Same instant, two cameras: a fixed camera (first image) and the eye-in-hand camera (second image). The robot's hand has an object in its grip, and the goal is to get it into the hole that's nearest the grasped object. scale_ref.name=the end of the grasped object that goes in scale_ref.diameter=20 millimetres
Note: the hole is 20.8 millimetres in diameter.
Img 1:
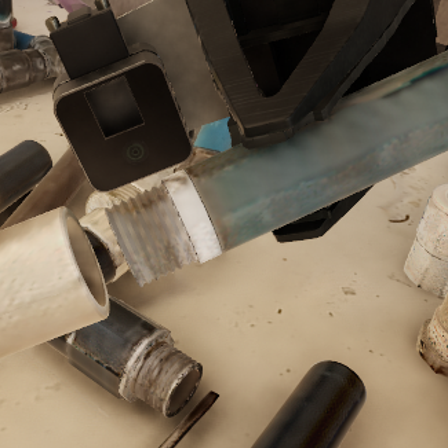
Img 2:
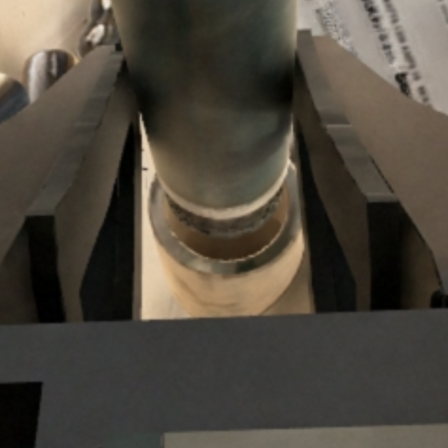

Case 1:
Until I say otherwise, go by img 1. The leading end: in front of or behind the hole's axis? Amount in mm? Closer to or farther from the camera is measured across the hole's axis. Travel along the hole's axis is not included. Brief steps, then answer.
Img 1: leading end at (122, 248), hole at (86, 261)
Img 2: leading end at (223, 180), hole at (226, 200)
Let g be the gap along the axis, d the offset away from img 1's camera, and s the offset downward in img 1
s ≈ 0.0 mm
In img 1 it looks 8.5 mm out along the axis: 0.98 g + 0.19 d = 8.5
In img 2 it looks 3.3 mm out along the axis: 0.37 g - 0.76 d + 0.53 s = 3.3
Solving: g = 8.7 mm, d = -0.1 mm
So: In front, 0.1 mm

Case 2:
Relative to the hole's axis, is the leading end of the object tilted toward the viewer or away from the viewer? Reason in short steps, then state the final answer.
If it were straight, the object would be seen about 82° from end-on
It's seen about 87° from end-on
Its tail end leans 87 - 82 = 5° away from the viewer, so its leading end points toward the viewer
So: Toward

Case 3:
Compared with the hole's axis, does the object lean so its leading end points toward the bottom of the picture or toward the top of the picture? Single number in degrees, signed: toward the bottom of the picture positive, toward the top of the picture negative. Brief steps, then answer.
Leading end at (122, 248)
50 mm back along its center line: (321, 157)
If it were straight, that would be at (330, 168)
The difference has a component of 13.0 px toward the top of the picture
At about 4.41 px/mm, that's 13.0 / 4.41 = 2.9 mm
Its tail end leans asin(2.9 / 50) = 3° that way, so its leading end points toward the bottom of the picture
So: +3

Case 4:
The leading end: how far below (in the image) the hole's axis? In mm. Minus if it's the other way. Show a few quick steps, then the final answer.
Leading end at (122, 248), hole at (86, 261)
Gap along the axis ≈ 8.7 mm
Pushed straight in, it lands at (86, 261)
Its miss has a component of 0.1 px toward the bottom of the picture
Scale that way ≈ 4.39 px/mm
Offset = 0.1 / 4.39 = 0.0 mm
So: 0.0
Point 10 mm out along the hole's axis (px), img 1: (127, 245)
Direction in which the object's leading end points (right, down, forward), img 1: [-0.91, 0.41, -0.03]
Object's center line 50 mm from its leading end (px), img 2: (212, 64)
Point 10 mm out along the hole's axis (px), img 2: (223, 178)
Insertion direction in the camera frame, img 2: [0.11, 0.52, 0.85]
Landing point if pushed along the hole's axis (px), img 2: (226, 200)
